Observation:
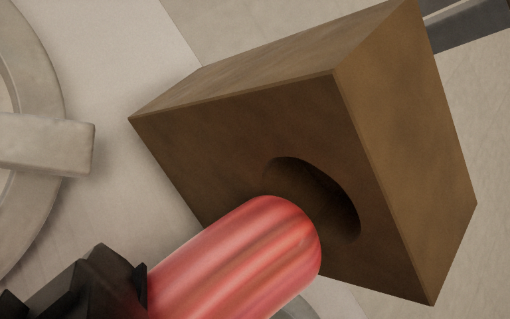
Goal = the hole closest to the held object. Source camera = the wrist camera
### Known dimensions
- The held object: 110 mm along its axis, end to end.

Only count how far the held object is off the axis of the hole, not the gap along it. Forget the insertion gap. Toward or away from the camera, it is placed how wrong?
Too far away from the camera

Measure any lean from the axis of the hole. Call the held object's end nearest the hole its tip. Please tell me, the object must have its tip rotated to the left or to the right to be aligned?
To the left.

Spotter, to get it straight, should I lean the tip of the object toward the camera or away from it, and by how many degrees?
Away from the camera, 12°

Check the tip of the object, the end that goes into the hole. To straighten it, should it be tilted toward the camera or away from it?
Away from it
